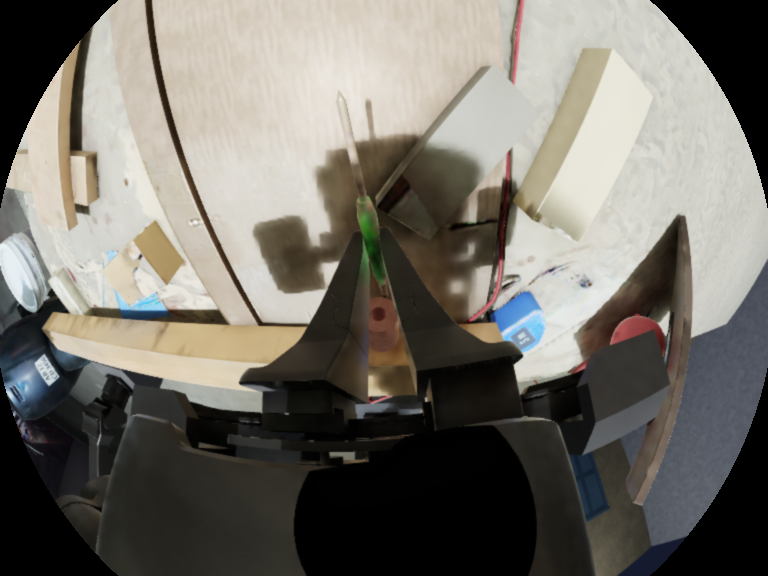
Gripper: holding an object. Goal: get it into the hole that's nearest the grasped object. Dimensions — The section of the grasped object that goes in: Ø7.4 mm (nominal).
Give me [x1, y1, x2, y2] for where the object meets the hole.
[340, 250, 440, 350]
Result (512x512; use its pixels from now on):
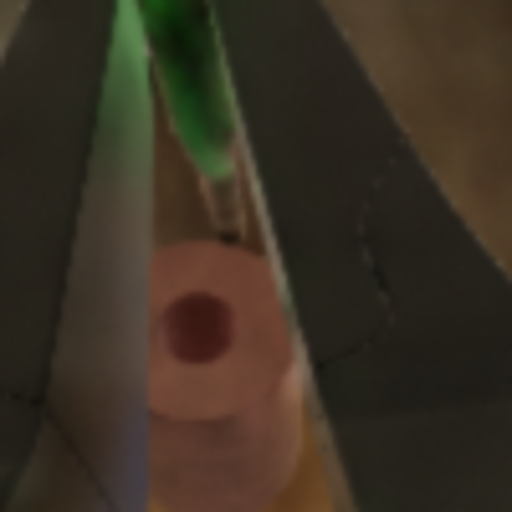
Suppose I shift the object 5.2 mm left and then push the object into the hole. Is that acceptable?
No. Tilt the object's back end 4.4° right, pivoting on its leading end. Then make that move, and push it straight in.
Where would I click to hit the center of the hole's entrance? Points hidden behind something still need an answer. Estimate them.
(197, 327)
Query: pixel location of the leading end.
(231, 235)
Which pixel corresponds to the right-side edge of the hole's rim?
(237, 323)
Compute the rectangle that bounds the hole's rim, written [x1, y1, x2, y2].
[157, 292, 237, 363]
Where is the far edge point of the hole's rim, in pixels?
(194, 292)
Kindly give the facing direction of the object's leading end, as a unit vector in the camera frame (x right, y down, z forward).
[0.12, 0.55, 0.83]
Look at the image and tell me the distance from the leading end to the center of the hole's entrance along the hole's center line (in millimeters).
21.7
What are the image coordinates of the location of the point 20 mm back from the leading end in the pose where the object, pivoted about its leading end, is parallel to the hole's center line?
(223, 134)
